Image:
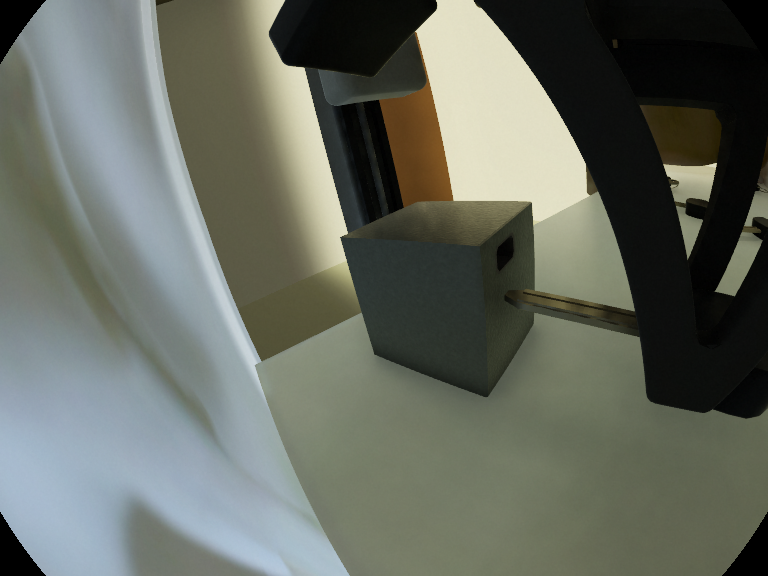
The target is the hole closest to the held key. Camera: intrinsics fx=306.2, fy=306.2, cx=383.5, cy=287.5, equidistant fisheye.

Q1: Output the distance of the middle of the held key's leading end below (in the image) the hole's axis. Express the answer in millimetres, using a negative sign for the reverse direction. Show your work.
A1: Leading end at (506, 295), hole at (505, 252)
Gap along the axis ≈ 1.8 mm
Pushed straight in, it lands at (500, 294)
Its miss has a component of 42.1 px toward the bottom of the picture
Scale that way ≈ 3.91 px/mm
Offset = 42.1 / 3.91 = 10.8 mm
So: 10.8

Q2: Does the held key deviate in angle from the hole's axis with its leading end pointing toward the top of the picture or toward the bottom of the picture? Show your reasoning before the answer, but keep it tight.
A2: Leading end at (506, 295)
30 mm back along its center line: (621, 320)
If it were straight, that would be at (622, 316)
The difference has a component of 4.2 px toward the bottom of the picture
At about 4.5 px/mm, that's 4.2 / 4.5 = 0.9 mm
Its tail end leans asin(0.9 / 30) = 2° that way, so its leading end points toward the top of the picture
So: Up

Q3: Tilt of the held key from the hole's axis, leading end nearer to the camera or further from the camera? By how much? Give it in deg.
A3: Nearer, 1°

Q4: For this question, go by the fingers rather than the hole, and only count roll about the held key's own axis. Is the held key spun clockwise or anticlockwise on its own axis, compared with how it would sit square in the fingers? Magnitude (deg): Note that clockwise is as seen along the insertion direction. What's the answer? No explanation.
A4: Anticlockwise, 4°
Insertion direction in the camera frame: [-0.72, -0.15, 0.68]
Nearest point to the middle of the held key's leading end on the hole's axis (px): (512, 253)
